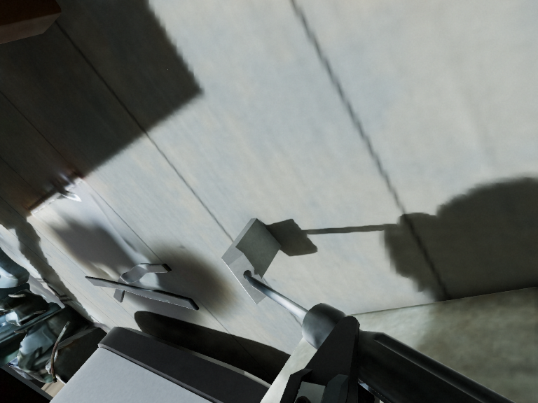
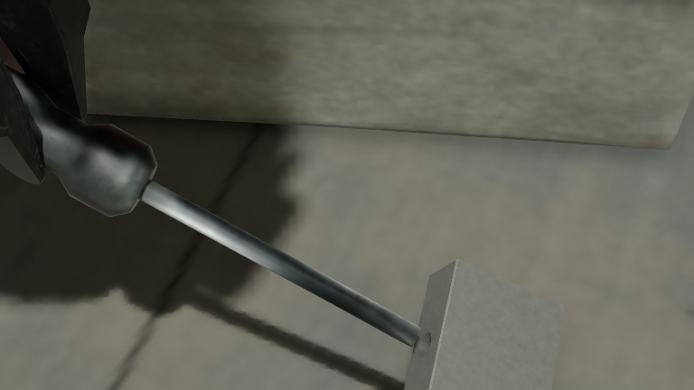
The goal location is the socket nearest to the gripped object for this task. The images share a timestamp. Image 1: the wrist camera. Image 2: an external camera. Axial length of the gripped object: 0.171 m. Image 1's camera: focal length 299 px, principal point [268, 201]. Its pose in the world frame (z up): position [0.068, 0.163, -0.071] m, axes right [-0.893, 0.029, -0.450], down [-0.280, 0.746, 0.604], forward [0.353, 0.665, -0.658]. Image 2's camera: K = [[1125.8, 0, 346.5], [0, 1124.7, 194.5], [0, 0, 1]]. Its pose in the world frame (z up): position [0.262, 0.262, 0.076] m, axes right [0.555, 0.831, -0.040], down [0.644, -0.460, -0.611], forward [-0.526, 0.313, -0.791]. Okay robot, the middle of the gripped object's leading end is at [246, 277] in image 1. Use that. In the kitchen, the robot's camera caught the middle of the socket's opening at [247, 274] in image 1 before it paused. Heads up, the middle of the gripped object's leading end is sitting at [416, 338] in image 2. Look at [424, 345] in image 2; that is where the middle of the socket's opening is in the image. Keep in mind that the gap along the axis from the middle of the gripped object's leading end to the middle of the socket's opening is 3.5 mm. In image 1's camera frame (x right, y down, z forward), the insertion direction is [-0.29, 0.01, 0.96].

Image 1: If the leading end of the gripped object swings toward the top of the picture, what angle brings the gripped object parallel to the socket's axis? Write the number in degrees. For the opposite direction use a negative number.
-4

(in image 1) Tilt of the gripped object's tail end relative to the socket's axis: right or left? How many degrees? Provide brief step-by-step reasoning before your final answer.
Leading end at [246, 277]
50 mm back along its center line: [283, 301]
If it were straight, that would be at [265, 298]
The difference has a component of 19.4 px right
At about 1.64 px/mm, that's 19.4 / 1.64 = 11.8 mm
Its tail end leans asin(11.8 / 50) = 14° that way, so its leading end points left
=> 14° right

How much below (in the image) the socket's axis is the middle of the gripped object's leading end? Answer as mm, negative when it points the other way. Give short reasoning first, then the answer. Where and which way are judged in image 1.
Leading end at [246, 277], socket at [247, 274]
Gap along the axis ≈ 3.5 mm
Pushed straight in, it lands at [245, 276]
Its miss has a component of 1.7 px toward the bottom of the picture
Scale that way ≈ 1.34 px/mm
Offset = 1.7 / 1.34 = 1.3 mm
=> 1.3

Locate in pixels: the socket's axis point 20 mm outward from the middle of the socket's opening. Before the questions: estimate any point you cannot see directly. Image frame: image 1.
[254, 281]

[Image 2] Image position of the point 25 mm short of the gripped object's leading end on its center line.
[332, 290]

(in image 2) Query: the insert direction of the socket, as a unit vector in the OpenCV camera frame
[0.88, 0.39, 0.28]

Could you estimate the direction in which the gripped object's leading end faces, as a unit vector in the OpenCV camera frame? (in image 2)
[0.87, 0.50, 0.05]

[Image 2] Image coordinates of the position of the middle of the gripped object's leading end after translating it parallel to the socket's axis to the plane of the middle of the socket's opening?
[428, 343]
